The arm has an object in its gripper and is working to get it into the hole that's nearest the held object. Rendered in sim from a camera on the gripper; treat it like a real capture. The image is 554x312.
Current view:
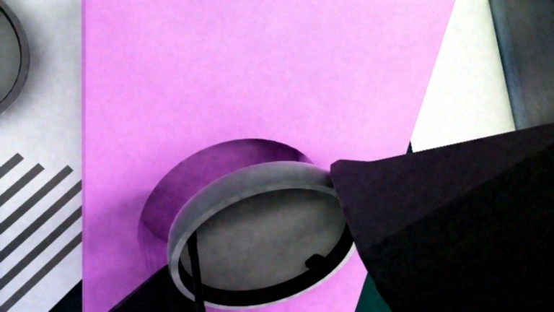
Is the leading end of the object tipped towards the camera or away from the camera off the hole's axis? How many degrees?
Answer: towards, 11.9°

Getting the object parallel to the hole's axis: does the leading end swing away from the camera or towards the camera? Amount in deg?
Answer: away, 11.9°

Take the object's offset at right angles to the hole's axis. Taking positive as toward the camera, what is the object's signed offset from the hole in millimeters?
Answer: +3.9 mm

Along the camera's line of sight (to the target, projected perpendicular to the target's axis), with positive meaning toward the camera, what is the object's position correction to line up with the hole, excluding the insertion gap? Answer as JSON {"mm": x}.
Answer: {"mm": -3.9}

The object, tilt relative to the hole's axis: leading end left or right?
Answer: right

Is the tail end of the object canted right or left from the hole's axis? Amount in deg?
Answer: left, 7.0°

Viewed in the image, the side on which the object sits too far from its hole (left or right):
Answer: Right

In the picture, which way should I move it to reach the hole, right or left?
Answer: left

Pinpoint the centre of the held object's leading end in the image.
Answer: (261, 225)

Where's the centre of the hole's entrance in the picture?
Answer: (240, 228)

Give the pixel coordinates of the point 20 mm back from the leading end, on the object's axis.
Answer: (283, 293)

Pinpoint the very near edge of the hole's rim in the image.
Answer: (201, 149)

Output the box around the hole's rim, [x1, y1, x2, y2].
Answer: [137, 138, 330, 304]

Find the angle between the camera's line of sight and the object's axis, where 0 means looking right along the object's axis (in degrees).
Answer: 51.8°

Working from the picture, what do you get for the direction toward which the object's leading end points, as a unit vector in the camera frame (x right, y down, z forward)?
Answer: [-0.26, -0.64, 0.72]

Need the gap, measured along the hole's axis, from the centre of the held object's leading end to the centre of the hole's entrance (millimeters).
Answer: 7.7 mm

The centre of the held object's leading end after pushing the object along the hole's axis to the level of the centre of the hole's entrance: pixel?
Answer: (253, 209)
